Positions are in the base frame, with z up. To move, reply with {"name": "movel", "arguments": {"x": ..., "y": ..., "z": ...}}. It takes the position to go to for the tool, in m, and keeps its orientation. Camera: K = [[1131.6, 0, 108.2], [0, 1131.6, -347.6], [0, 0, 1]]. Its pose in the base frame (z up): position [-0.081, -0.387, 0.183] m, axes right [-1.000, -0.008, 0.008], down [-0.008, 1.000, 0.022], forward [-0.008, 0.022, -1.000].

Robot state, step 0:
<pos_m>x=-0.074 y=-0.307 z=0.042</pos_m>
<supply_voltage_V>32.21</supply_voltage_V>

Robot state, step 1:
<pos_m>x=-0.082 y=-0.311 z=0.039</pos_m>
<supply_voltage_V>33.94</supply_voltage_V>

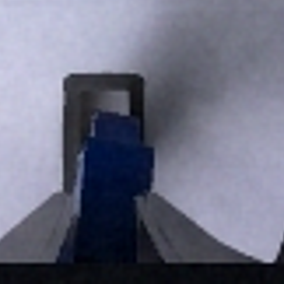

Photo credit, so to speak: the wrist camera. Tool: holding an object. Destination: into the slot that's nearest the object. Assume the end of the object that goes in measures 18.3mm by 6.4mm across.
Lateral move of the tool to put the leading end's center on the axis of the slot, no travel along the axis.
{"name": "movel", "arguments": {"x": -0.082, "y": -0.310, "z": 0.039}}
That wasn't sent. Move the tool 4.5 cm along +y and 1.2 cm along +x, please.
{"name": "movel", "arguments": {"x": -0.070, "y": -0.266, "z": 0.039}}
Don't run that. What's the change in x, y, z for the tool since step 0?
x=-0.008 y=-0.004 z=-0.003
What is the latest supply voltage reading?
33.94 V
